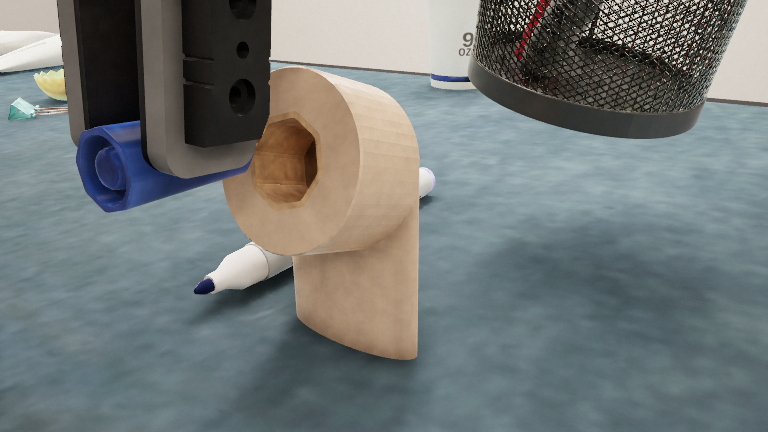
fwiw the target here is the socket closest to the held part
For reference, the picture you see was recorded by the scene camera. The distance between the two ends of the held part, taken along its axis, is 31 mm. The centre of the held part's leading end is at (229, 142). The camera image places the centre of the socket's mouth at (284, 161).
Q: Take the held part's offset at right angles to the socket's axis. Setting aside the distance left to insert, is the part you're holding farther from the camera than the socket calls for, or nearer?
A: Farther

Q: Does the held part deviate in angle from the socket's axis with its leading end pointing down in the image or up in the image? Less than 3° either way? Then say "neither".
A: up

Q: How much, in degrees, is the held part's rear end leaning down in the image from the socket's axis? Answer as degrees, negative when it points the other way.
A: 15

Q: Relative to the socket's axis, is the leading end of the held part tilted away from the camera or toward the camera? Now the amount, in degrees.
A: away, 2°

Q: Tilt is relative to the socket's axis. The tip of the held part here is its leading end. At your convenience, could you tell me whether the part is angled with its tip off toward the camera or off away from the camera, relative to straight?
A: Away
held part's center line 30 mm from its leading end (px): (107, 169)
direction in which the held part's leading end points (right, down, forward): [0.53, -0.27, 0.80]
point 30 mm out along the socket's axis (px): (180, 151)
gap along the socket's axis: 15 mm
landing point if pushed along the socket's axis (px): (276, 147)
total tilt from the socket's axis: 15°
